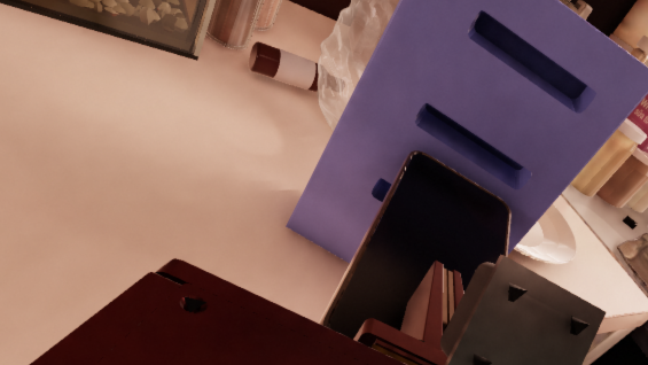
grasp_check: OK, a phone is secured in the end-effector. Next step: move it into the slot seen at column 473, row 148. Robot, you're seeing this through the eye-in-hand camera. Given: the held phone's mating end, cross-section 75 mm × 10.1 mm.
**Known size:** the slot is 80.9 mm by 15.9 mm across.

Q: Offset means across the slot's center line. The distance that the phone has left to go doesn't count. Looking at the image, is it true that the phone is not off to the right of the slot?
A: Yes
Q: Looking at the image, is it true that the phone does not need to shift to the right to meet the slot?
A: No
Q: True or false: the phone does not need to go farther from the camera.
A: True
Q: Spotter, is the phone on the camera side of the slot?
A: No
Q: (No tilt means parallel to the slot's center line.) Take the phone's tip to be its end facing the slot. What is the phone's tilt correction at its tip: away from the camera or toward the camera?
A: The tip needs 6.0° away from the camera.
